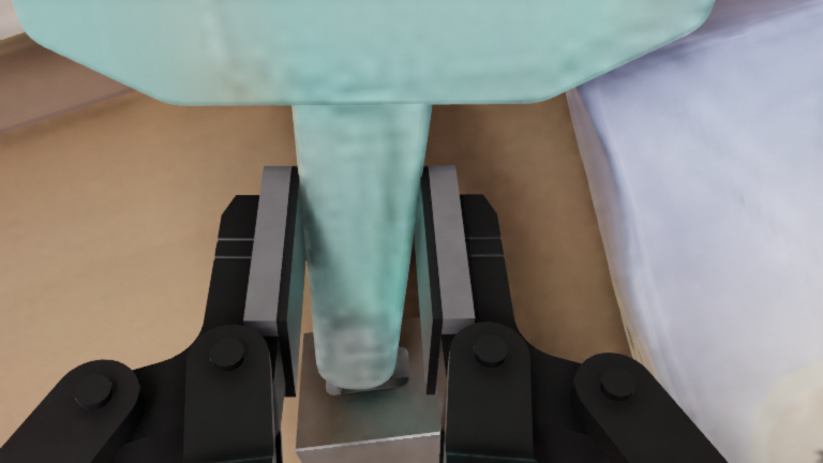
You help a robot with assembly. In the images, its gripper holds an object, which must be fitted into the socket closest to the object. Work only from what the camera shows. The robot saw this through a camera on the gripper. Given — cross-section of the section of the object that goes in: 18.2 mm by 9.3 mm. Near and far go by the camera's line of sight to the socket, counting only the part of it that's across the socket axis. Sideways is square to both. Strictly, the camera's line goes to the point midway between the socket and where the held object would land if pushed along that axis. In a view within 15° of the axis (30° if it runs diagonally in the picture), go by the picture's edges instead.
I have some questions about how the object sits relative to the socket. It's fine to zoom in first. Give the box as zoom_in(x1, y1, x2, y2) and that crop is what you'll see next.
zoom_in(110, 123, 450, 463)
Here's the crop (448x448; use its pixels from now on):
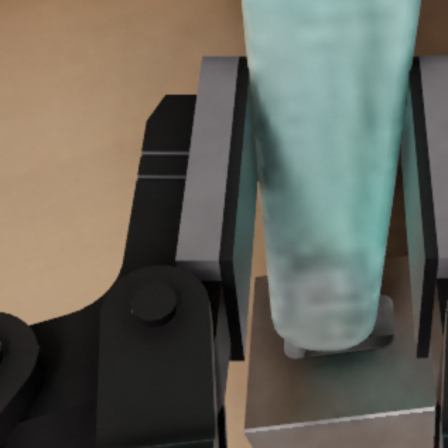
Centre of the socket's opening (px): (338, 326)
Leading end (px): (325, 334)
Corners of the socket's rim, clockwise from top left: (285, 307), (392, 293), (394, 346), (283, 360)
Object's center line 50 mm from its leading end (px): (328, 125)
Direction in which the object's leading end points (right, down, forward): [-0.05, 0.72, 0.69]
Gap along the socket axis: 0.3 cm
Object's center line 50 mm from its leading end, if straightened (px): (244, 147)
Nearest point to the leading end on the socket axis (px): (334, 315)
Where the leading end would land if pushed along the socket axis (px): (329, 344)
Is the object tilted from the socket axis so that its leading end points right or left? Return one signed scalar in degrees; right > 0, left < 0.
-15
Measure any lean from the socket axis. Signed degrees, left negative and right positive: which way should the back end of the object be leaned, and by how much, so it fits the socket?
-15°
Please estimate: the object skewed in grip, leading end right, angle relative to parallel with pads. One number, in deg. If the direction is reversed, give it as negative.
-1
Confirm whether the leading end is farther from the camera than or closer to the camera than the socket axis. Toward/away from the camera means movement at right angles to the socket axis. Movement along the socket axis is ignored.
Closer
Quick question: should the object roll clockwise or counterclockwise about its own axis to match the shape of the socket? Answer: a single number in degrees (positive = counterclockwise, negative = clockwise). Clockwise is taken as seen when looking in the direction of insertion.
-1
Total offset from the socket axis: 0.4 cm
